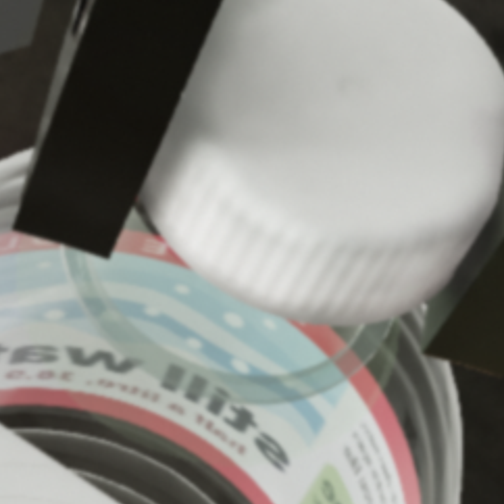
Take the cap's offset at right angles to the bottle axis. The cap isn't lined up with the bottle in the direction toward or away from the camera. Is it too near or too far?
Too near
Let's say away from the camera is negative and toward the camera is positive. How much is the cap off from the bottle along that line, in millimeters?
+1 mm
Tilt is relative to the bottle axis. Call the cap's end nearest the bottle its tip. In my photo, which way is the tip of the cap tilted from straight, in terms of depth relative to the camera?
Away from the camera
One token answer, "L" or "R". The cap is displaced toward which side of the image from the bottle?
R
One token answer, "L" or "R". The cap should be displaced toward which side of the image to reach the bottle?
L
